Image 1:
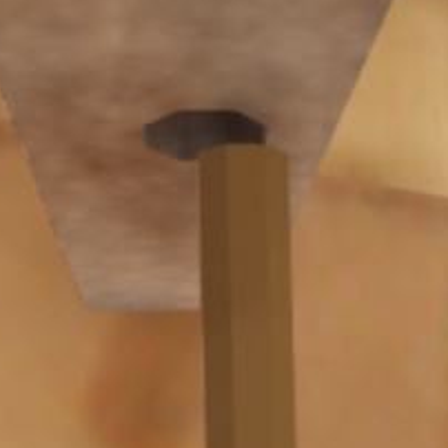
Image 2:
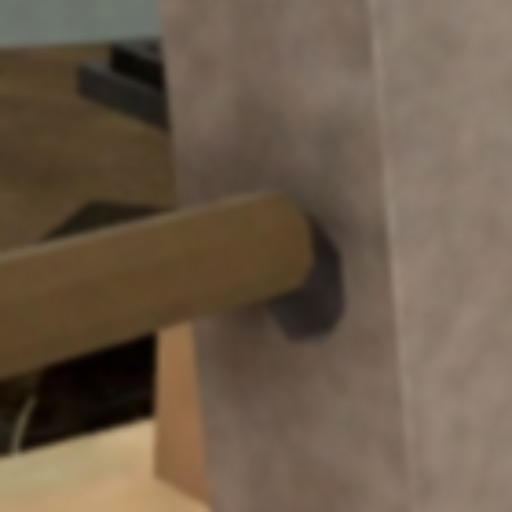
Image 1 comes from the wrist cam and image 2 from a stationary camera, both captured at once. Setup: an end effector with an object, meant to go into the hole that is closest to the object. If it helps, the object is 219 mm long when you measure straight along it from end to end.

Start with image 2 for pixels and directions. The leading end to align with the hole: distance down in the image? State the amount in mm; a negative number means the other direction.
3.7
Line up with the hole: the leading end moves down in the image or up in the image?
down
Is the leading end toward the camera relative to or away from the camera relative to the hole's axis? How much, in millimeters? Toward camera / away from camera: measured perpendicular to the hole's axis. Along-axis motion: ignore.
toward, 3.8 mm
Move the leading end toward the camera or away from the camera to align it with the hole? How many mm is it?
away, 3.8 mm
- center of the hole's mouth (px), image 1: (205, 137)
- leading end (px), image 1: (241, 158)
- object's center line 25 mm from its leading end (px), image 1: (248, 418)
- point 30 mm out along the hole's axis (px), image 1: (215, 433)
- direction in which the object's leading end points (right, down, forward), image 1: [-0.03, -1.00, 0.00]
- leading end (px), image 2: (280, 238)
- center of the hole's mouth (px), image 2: (300, 278)
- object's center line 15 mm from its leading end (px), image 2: (123, 282)
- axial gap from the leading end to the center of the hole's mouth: 3.9 mm
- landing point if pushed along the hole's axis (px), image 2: (317, 232)
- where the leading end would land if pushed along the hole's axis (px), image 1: (240, 119)
